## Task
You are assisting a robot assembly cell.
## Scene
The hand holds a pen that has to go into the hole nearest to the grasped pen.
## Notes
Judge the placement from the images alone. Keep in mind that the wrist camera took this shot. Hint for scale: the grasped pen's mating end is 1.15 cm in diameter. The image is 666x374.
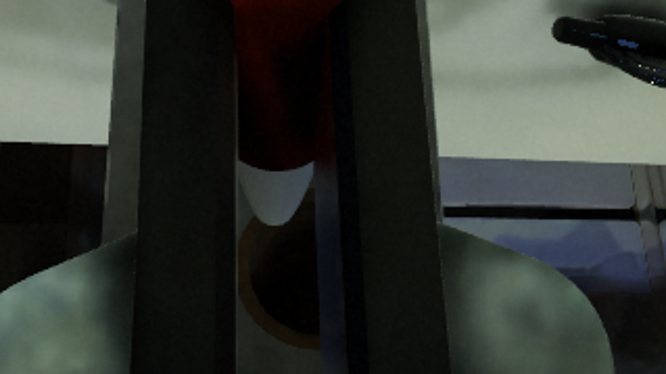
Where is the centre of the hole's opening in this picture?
[319, 266]

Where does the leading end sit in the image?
[274, 210]

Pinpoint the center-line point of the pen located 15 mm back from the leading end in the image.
[276, 130]

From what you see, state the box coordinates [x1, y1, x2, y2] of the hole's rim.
[248, 201, 388, 335]

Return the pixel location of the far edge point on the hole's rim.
[325, 201]

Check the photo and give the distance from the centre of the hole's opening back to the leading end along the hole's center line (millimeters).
13

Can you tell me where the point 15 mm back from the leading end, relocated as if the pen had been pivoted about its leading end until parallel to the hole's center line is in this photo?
[276, 151]

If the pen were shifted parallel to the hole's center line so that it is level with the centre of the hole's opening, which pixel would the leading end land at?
[272, 250]

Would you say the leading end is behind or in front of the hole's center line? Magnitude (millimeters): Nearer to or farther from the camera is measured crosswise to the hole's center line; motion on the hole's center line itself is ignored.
1 mm behind

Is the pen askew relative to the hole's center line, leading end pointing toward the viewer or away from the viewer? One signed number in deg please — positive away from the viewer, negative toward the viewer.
-9

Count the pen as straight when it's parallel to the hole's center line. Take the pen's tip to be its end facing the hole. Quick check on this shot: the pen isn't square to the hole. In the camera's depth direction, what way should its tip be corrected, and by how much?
Away from the camera, 9°

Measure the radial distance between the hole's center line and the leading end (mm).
6
